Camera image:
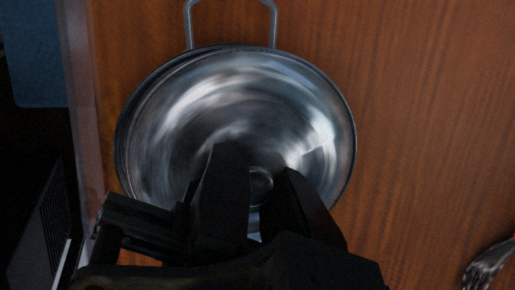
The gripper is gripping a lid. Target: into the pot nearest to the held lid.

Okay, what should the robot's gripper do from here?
Move the lid 4.7 mm to the left and 4.3 mm further from the camera. Then guide it straight in.
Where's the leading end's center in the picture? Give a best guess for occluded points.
[242, 159]
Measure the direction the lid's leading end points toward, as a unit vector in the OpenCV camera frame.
[-0.17, -0.44, 0.88]
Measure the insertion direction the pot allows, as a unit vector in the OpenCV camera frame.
[-0.17, -0.45, 0.88]
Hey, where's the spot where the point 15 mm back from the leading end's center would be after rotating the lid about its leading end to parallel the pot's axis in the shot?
[247, 178]
